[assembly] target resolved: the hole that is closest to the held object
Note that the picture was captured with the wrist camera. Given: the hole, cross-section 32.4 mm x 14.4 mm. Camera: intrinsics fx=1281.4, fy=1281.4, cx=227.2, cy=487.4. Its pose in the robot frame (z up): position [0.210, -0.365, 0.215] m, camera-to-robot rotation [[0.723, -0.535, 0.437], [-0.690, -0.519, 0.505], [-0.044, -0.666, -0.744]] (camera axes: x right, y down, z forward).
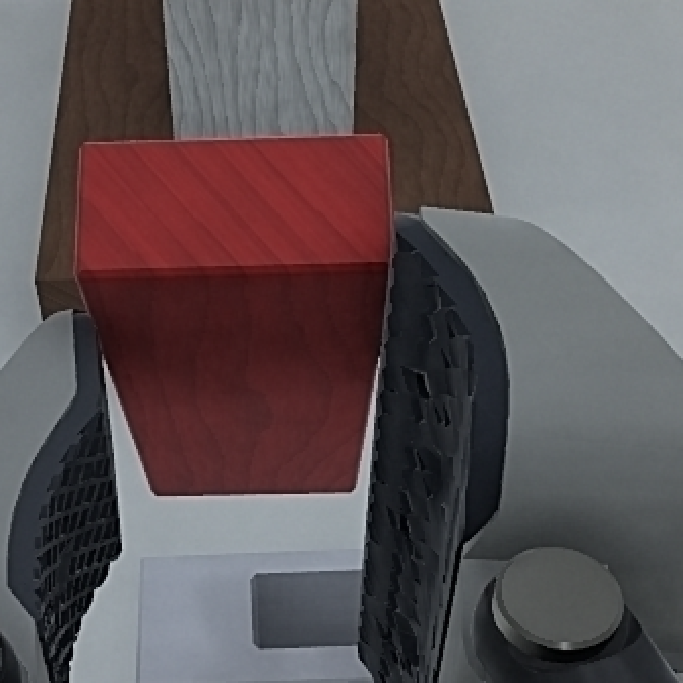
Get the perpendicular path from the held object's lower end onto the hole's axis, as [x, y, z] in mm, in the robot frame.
[10.2, -11.1, 0.0]
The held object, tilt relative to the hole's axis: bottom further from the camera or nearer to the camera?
Further
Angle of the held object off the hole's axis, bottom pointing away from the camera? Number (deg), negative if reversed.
21
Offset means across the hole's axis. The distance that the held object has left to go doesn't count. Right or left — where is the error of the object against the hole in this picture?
Left
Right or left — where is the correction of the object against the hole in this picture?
Right
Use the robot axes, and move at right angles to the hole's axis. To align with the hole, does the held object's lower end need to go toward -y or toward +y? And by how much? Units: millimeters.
-y, 11.1 mm
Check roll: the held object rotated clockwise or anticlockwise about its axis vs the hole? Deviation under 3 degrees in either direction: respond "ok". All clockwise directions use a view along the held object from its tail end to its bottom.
ok
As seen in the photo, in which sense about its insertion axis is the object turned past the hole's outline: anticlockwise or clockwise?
clockwise
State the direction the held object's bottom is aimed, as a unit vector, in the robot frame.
[0.25, 0.26, -0.93]
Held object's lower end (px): [253, 479]
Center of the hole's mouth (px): [356, 607]
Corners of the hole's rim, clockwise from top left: [250, 574], [456, 566], [469, 641], [252, 649]
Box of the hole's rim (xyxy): [250, 566, 469, 649]
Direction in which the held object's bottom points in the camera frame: [0.05, 0.35, 0.93]
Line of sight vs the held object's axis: 21 degrees
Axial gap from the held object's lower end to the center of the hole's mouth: 28.9 mm
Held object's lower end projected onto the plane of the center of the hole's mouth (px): [258, 604]
